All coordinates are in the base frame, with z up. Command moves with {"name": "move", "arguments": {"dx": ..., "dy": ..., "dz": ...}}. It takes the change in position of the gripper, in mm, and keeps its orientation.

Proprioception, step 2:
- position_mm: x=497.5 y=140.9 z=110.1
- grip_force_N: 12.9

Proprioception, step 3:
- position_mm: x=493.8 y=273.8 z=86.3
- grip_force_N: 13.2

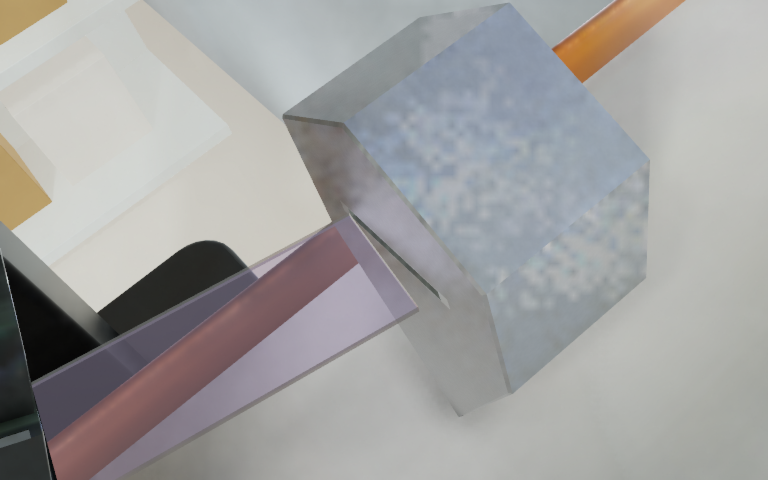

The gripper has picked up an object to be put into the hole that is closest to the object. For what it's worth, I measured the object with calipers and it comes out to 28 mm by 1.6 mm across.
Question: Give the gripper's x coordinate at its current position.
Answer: 493.8

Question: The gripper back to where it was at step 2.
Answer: {"name": "move", "arguments": {"dx": 3.7, "dy": -132.9, "dz": 23.8}}
